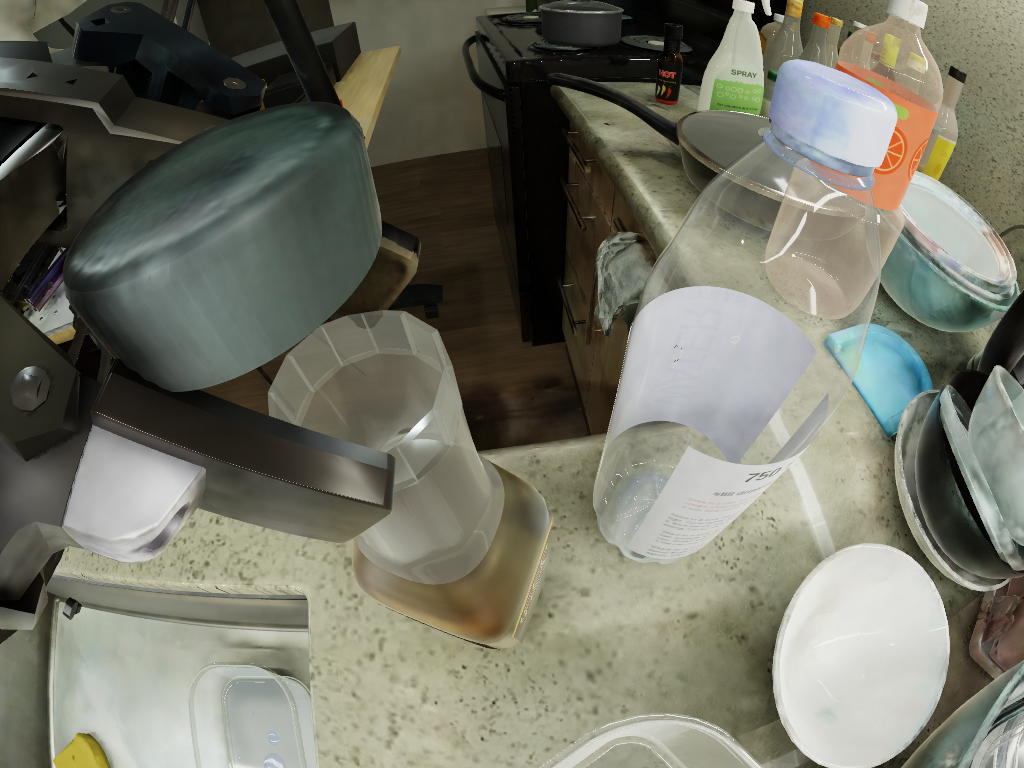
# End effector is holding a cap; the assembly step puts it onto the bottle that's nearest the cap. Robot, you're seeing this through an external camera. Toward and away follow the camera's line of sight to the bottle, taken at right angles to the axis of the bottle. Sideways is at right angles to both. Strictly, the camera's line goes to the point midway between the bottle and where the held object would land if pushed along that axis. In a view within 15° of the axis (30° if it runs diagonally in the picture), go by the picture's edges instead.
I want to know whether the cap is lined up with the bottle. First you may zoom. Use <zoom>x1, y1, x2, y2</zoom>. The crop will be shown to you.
<zoom>50, 60, 630, 640</zoom>
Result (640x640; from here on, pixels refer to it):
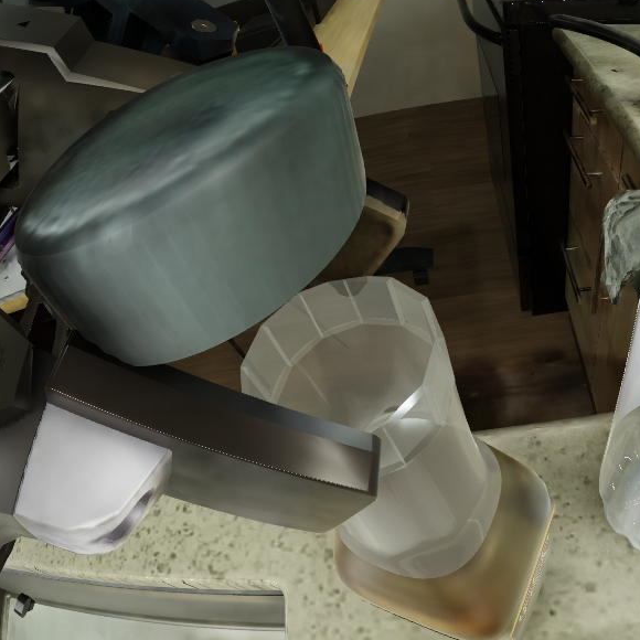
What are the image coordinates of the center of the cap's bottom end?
[209, 229]
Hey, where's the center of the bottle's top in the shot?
[335, 353]
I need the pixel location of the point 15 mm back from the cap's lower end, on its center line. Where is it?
[158, 126]
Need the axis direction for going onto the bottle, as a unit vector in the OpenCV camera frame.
[0.06, 0.59, 0.81]
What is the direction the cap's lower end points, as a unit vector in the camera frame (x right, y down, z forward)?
[0.02, 0.58, 0.82]
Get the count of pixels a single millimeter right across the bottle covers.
6.2
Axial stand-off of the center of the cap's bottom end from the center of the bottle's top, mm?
29.2 mm
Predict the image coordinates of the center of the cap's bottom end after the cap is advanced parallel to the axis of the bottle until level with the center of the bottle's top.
[293, 367]
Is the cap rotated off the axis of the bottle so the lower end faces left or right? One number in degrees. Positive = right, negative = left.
-1
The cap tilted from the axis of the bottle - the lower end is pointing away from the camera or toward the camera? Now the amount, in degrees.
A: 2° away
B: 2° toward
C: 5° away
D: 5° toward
A
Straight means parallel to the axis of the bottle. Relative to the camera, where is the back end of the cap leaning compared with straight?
Toward the camera
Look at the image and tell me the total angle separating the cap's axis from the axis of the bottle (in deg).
2°
